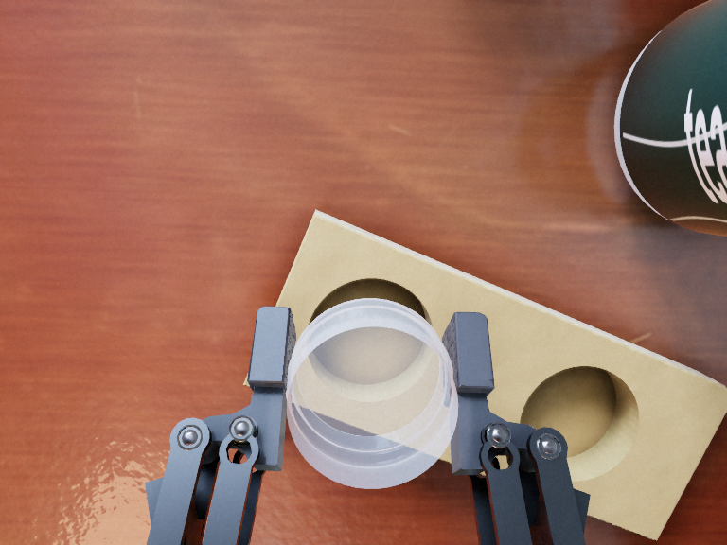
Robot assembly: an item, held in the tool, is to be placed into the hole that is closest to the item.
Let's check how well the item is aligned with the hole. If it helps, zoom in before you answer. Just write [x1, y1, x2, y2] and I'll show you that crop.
[240, 220, 520, 500]
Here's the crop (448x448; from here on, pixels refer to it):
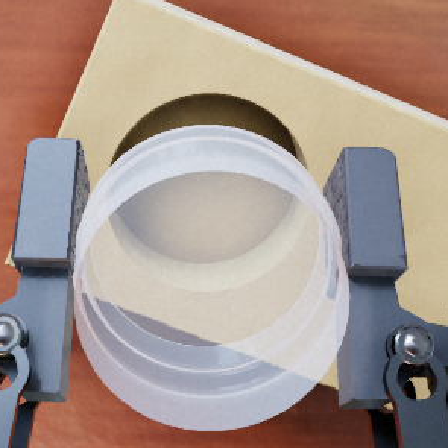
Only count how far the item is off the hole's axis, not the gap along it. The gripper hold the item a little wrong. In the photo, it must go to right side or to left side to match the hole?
Right side
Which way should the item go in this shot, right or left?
It should go right.
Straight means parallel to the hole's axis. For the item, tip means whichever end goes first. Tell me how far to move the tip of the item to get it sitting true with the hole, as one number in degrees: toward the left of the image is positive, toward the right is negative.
2°
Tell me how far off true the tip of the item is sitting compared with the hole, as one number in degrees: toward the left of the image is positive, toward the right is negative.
-2°
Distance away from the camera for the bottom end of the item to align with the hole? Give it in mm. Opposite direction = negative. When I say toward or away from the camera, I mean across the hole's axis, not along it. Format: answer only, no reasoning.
3.5
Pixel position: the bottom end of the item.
(205, 238)
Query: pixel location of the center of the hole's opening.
(208, 194)
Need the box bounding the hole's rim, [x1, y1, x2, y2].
[105, 93, 310, 291]
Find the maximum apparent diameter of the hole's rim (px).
206 px
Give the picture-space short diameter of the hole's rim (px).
197 px
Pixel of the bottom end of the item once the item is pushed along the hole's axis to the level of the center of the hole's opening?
(193, 178)
